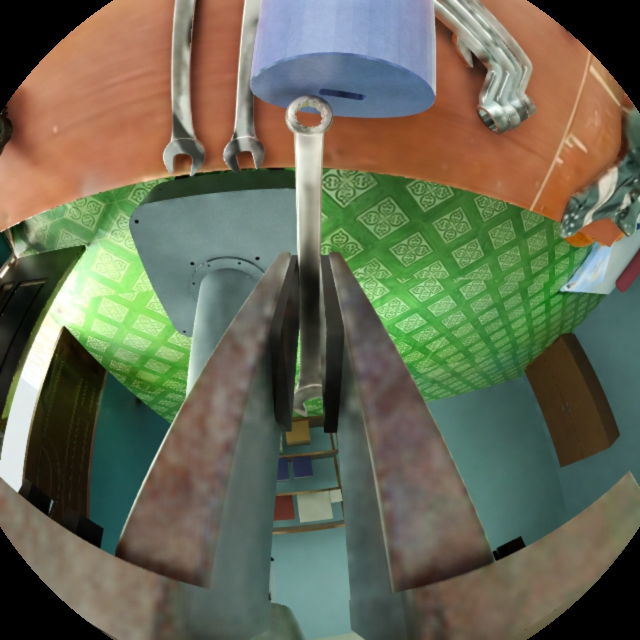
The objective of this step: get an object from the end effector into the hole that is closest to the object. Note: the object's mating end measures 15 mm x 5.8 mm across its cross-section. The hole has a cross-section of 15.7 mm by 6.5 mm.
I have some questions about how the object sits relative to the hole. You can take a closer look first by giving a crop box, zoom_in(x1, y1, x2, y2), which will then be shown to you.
zoom_in(170, 50, 400, 280)
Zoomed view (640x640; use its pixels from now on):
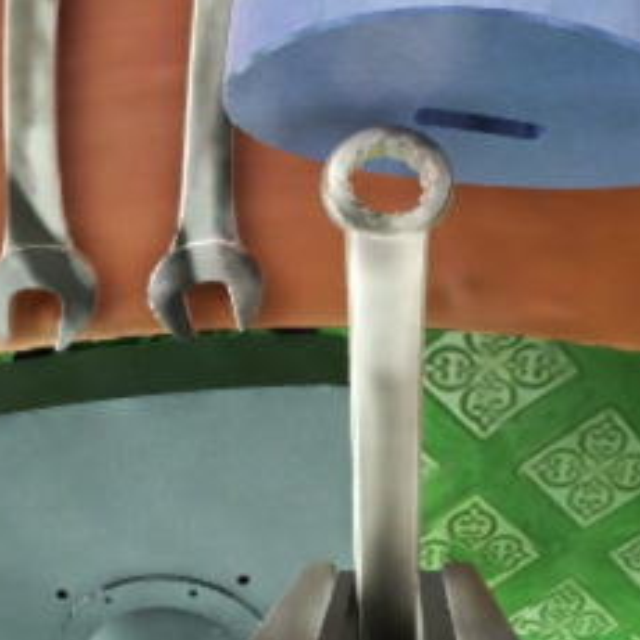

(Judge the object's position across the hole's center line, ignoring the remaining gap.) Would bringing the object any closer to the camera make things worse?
Yes

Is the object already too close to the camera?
Yes

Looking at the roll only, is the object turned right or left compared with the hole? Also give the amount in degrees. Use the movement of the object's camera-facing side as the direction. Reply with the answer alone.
2° left

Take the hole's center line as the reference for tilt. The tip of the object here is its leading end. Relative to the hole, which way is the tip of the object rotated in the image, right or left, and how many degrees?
Left, 4 degrees
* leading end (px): (387, 128)
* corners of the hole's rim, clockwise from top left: (419, 106), (550, 127), (533, 141), (410, 123)
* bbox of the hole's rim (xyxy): [410, 106, 550, 141]
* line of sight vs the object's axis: 69°
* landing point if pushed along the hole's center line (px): (389, 107)
